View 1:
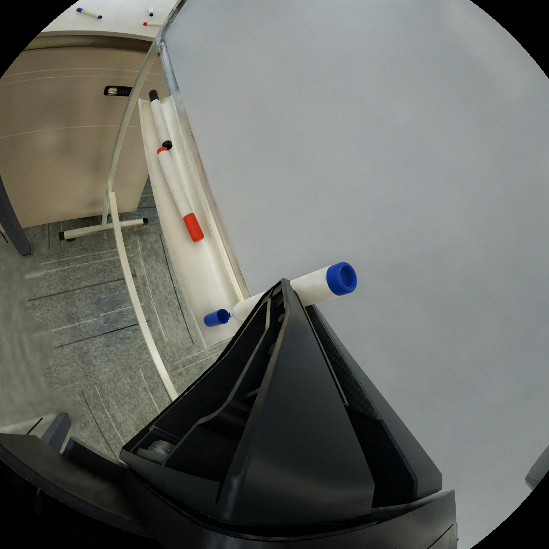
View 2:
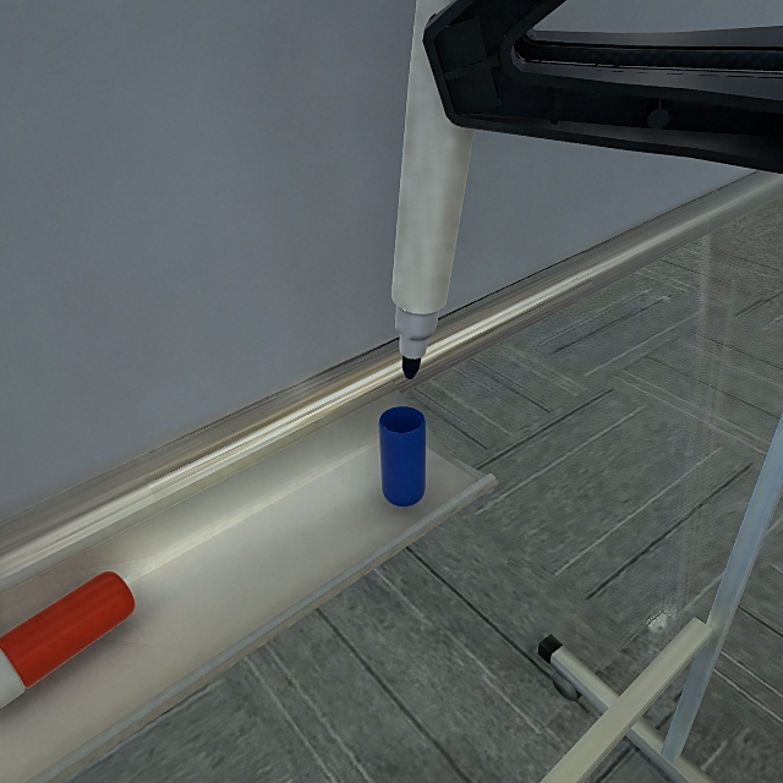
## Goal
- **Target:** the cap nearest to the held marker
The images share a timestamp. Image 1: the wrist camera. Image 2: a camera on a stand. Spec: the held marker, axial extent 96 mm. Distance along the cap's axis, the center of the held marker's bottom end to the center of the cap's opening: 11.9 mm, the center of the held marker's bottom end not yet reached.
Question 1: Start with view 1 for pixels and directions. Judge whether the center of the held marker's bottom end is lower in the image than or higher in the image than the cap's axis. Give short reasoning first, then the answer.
Leading end at [229, 315], cap at [223, 316]
Gap along the axis ≈ 11.9 mm
Pushed straight in, it lands at [221, 317]
Its miss has a component of 1.0 px down in the image
Scale that way ≈ 1.45 px/mm
Offset = 1.0 / 1.45 = 0.7 mm
Answer: lower

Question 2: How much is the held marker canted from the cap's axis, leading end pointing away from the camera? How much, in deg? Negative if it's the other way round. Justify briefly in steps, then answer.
Leading end at [229, 315]
50 mm back along its center line: [270, 302]
If it were straight, that would be at [280, 298]
The difference has a component of 10.9 px toward the camera
At about 1.58 px/mm, that's 10.9 / 1.58 = 6.9 mm
Its back end leans asin(6.9 / 50) = 8° that way, so its leading end points away from the camera
Answer: 8

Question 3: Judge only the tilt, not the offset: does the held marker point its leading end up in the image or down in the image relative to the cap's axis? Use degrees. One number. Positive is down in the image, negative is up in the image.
0

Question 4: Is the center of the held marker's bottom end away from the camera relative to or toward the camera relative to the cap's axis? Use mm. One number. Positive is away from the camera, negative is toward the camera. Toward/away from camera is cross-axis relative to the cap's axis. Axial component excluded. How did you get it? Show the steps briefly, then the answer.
View 1: leading end at [229, 315], cap at [223, 316]
View 2: leading end at [409, 378], cap at [401, 419]
Let g be the gap along the axis, d the offset away from view 1's camera, and s the offset downward in view 1
s ≈ 0.7 mm
In view 1 it looks 4.2 mm out along the axis: 0.48 g + 0.87 d = 4.2
In view 2 it looks 8.8 mm out along the axis: 0.79 g + 0.48 d + 0.37 s = 8.8
Solving: g = 11.9 mm, d = -1.7 mm
Answer: -1.7
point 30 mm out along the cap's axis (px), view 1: [246, 308]
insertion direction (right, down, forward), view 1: [-0.64, 0.30, 0.71]
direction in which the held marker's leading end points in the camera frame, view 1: [-0.54, 0.26, 0.80]
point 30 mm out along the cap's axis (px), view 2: [401, 300]
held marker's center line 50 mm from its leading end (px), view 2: [437, 147]
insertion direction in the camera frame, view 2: [0.01, 0.82, 0.58]
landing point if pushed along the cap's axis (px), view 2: [409, 422]
